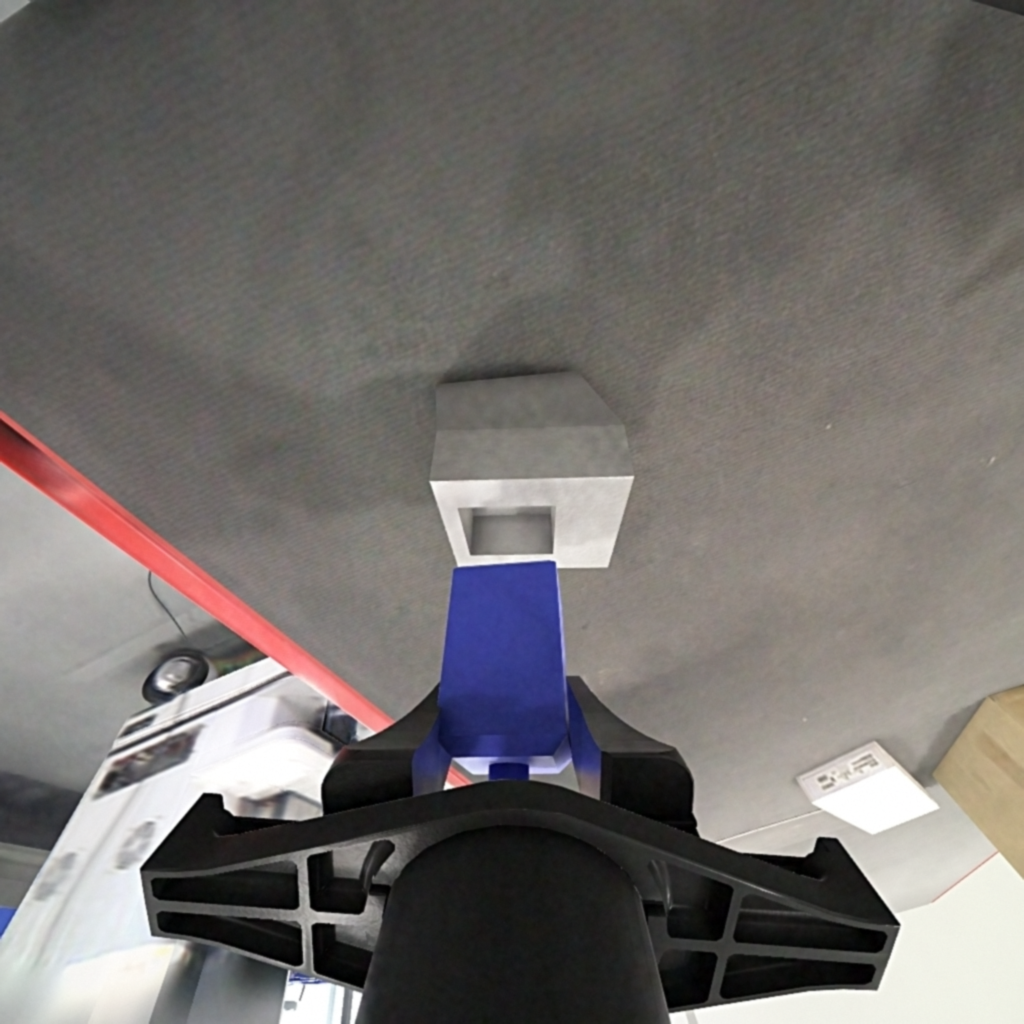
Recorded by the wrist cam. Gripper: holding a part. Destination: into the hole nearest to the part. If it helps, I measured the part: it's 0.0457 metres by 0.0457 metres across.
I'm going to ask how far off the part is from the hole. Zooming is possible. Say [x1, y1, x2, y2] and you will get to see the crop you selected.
[300, 380, 750, 830]
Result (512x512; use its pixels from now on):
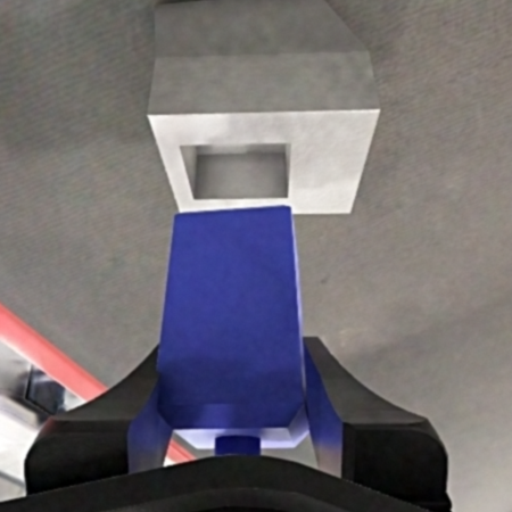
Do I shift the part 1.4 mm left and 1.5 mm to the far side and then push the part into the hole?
Not yet. Swing the part's tail end 5° to the far side, pivoting on its leading end. Roll it 6° clockwise, as seen from its tail end. Then make that move, and push it straight in.
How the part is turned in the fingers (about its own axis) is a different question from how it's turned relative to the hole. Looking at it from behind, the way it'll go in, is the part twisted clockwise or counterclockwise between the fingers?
counterclockwise
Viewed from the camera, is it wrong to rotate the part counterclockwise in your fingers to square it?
Yes
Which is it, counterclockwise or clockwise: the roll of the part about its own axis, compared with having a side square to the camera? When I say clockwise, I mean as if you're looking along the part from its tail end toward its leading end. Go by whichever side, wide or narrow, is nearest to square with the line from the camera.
Counterclockwise
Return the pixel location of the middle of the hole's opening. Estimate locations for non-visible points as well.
(238, 173)
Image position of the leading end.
(240, 235)
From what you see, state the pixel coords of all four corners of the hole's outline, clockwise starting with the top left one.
(178, 145), (291, 142), (288, 198), (193, 199)
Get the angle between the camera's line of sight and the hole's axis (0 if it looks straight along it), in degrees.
58°
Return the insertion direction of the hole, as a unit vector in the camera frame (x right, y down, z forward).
[0.01, -0.82, 0.57]
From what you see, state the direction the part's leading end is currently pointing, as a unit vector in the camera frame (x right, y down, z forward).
[0.01, -0.77, 0.64]
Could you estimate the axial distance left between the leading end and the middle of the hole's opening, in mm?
31.4 mm
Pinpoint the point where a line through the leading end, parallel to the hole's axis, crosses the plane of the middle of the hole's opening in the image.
(241, 172)
